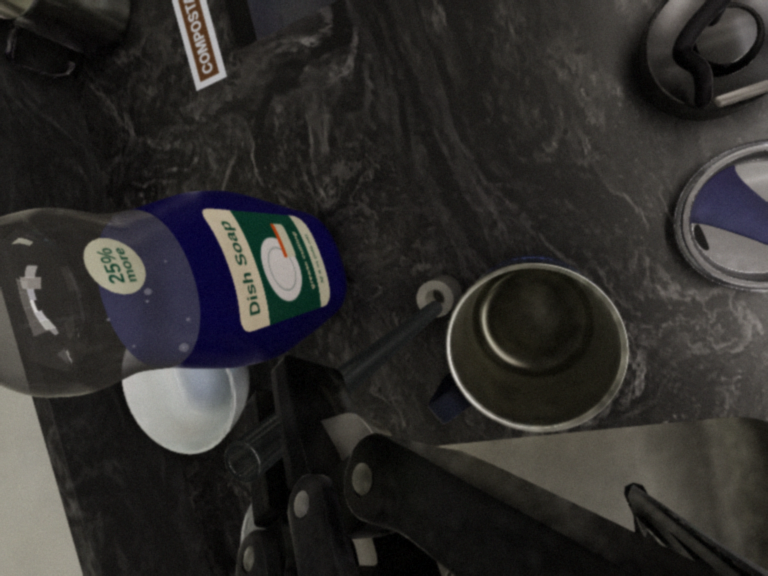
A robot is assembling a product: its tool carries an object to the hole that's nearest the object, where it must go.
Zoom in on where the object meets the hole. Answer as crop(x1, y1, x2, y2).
crop(390, 270, 490, 370)
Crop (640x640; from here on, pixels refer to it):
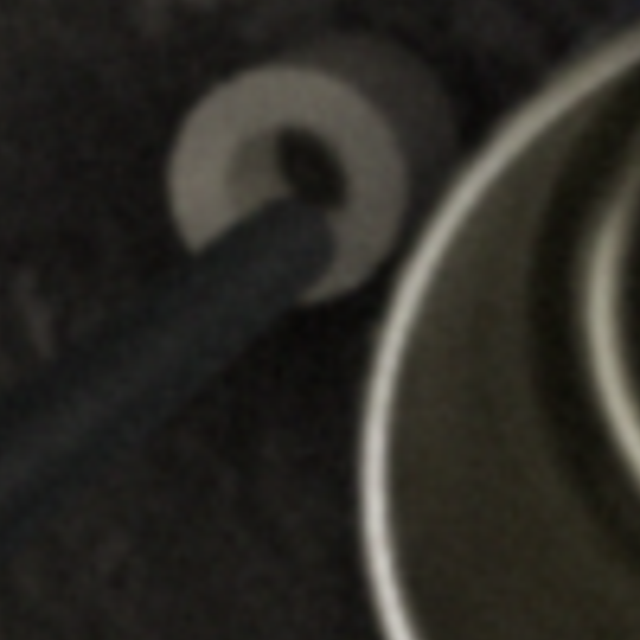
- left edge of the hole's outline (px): (225, 182)
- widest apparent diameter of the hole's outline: 124 px
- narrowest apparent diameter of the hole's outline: 119 px
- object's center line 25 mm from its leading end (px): (236, 286)

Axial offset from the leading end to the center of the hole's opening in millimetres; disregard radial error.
Can't tell exactly from nearly end-on: probably 0 to 8 mm. A look from the side would help.

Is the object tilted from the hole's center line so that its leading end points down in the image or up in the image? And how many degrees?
1° up

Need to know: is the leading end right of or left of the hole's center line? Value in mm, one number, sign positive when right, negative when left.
0.9
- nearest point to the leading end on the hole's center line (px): (281, 187)

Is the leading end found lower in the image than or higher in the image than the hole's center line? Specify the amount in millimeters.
6.0 mm lower

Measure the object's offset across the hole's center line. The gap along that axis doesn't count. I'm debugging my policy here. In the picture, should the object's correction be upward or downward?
Upward
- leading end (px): (289, 243)
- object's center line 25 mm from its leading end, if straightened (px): (238, 283)
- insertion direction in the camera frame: [0.31, -0.12, 0.94]
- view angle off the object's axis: 16°
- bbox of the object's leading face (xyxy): [242, 196, 336, 290]
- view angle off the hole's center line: 14°

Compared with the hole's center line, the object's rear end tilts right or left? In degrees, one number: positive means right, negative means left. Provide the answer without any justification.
0
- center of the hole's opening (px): (285, 185)
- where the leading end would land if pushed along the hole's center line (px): (293, 240)
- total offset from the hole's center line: 6.0 mm
